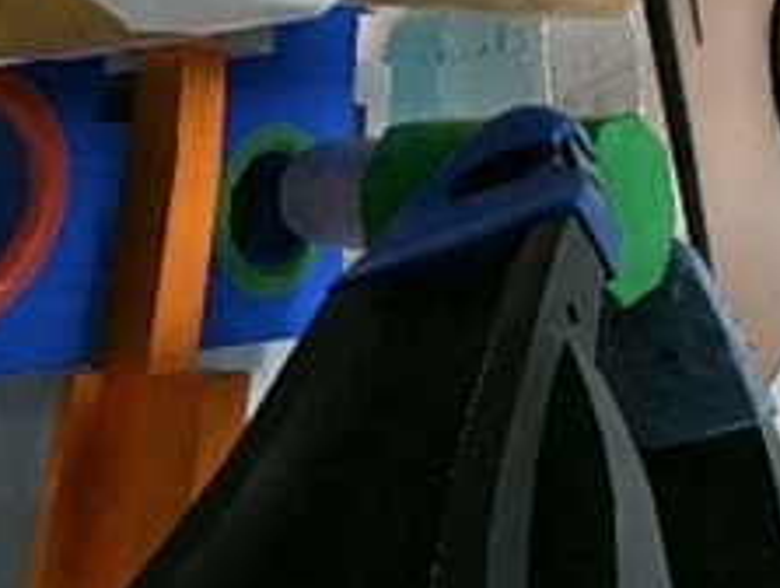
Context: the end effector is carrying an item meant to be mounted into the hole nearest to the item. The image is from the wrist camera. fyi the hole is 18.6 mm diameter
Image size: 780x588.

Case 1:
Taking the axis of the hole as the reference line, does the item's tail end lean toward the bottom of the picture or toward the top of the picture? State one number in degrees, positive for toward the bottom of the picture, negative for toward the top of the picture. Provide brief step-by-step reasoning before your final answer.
Leading end at (313, 190)
50 mm back along its center line: (549, 201)
If it were straight, that would be at (575, 179)
The difference has a component of 21.4 px toward the bottom of the picture
At about 7.61 px/mm, that's 21.4 / 7.61 = 2.8 mm
Its tail end leans asin(2.8 / 50) = 3° that way, so its leading end points toward the top of the picture
Answer: 3
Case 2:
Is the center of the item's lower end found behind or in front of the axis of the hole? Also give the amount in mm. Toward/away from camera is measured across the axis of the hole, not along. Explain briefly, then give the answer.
Leading end at (313, 190), hole at (276, 207)
Gap along the axis ≈ 5.5 mm
Pushed straight in, it lands at (289, 191)
Its miss has a component of 12.4 px away from the viewer
Scale that way ≈ 4.25 px/mm
Offset = 12.4 / 4.25 = 2.9 mm
Answer: 2.9 mm behind
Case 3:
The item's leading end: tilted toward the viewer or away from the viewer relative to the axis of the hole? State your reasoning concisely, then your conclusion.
Leading end at (313, 190)
50 mm back along its center line: (549, 201)
If it were straight, that would be at (575, 179)
The difference has a component of 22.9 px toward the viewer
At about 3.41 px/mm, that's 22.9 / 3.41 = 6.7 mm
Its tail end leans asin(6.7 / 50) = 8° that way, so its leading end points away from the viewer
Answer: away
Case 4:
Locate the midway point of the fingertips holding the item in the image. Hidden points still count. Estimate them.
(579, 139)
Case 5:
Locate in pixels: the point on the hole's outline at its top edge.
(280, 144)
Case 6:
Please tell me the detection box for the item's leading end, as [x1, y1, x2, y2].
[276, 143, 347, 239]
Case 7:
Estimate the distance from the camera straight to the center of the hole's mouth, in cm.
17.8 cm
